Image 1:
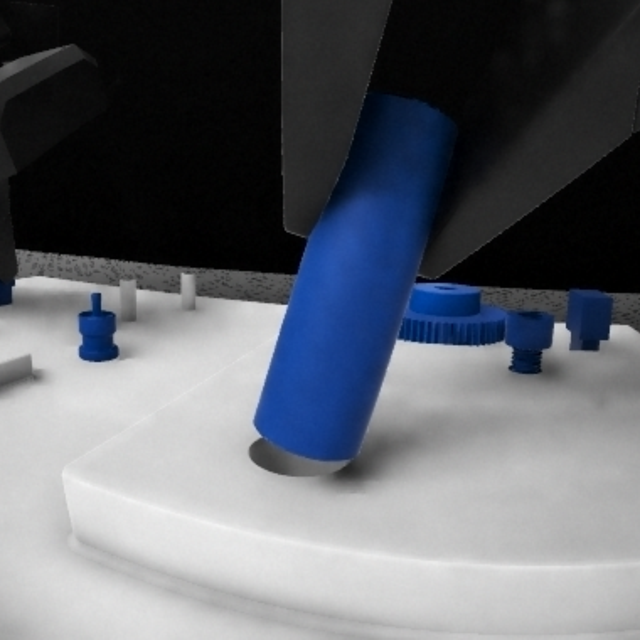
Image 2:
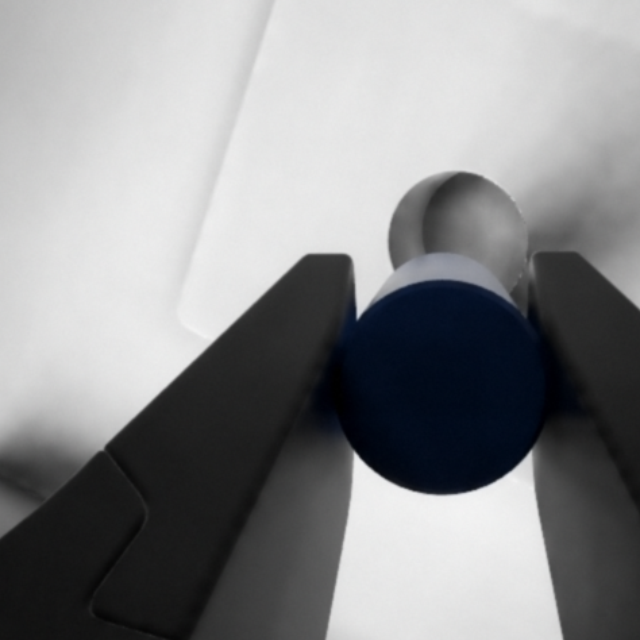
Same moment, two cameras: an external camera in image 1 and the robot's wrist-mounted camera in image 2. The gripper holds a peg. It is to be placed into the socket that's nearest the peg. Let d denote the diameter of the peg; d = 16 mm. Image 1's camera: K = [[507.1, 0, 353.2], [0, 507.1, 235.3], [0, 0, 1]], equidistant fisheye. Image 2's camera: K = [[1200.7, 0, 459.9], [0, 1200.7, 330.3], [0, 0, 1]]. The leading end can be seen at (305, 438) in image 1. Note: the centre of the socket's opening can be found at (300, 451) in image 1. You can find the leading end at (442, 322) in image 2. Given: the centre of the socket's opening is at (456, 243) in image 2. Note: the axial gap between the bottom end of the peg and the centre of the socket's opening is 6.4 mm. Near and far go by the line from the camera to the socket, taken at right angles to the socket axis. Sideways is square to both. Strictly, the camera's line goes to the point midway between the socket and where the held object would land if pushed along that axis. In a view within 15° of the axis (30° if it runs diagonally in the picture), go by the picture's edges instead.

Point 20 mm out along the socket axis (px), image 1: (302, 334)
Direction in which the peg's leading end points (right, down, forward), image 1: [-0.30, 0.95, -0.07]
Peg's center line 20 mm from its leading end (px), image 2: (442, 343)
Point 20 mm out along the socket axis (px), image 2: (405, 262)
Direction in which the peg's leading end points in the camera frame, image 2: [-0.02, -0.11, 0.99]
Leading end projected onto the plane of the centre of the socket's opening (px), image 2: (457, 314)
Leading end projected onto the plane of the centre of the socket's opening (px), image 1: (305, 476)

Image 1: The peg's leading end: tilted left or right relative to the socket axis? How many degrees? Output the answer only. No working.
15.4° left

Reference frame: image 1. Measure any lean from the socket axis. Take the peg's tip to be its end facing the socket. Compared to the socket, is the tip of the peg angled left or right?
Left.

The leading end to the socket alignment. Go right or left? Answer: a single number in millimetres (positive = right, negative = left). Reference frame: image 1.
-0.7

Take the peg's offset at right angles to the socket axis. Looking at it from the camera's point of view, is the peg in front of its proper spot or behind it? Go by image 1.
front

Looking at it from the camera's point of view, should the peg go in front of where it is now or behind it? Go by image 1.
behind
